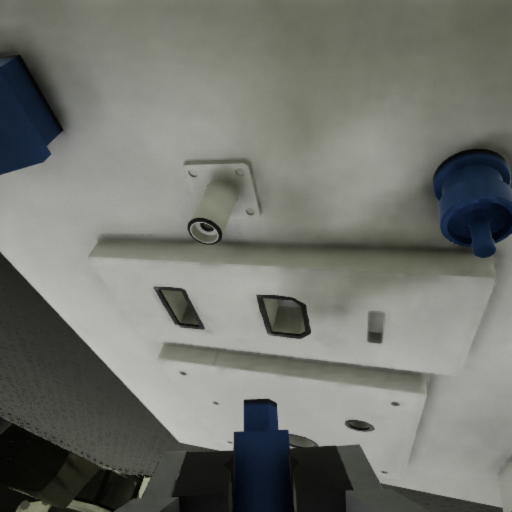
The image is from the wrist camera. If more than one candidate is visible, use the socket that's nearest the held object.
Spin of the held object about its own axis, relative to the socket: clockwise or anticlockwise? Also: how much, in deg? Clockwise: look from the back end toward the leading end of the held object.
clockwise, 8 deg
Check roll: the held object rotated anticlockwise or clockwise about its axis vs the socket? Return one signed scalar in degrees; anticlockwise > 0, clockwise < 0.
-8
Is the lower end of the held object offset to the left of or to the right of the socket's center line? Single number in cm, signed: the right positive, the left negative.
-0.1
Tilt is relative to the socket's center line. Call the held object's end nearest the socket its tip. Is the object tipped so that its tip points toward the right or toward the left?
Its tip points toward the left.
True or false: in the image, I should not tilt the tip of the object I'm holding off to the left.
True
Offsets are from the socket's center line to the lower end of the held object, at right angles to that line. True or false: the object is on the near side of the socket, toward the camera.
True
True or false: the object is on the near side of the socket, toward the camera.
True
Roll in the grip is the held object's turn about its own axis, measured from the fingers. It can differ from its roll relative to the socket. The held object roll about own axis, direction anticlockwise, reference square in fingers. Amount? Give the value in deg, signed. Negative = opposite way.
0
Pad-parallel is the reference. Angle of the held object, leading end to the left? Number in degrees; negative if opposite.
0
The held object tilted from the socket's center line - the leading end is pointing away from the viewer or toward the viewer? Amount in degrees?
away, 10 deg
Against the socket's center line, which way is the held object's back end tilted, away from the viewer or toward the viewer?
toward
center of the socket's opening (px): (284, 318)
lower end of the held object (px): (261, 416)
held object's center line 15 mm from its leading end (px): (263, 480)
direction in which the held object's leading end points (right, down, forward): [-0.02, -0.64, 0.77]
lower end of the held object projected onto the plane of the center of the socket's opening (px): (284, 310)
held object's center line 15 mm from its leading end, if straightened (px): (246, 481)
